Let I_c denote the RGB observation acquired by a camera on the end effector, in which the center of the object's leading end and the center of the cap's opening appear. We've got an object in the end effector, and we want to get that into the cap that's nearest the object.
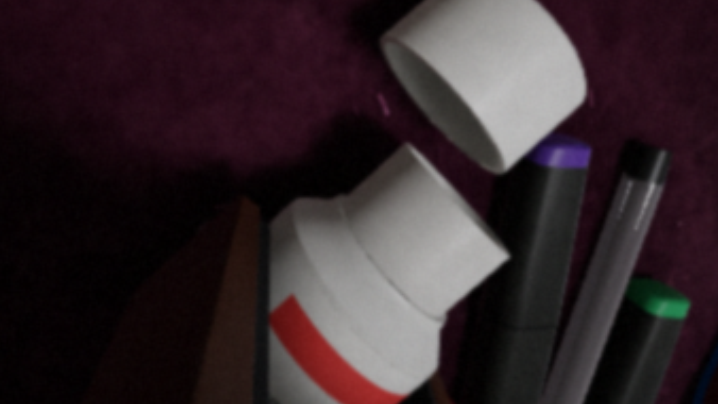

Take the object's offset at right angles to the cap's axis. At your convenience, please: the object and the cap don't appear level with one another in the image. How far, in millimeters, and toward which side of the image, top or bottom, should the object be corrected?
Toward the top, 13.3 mm
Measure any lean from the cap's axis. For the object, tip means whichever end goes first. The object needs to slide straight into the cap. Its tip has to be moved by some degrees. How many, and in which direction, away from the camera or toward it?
10 degrees, away from the camera.
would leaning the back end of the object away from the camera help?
no
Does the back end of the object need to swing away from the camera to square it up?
No
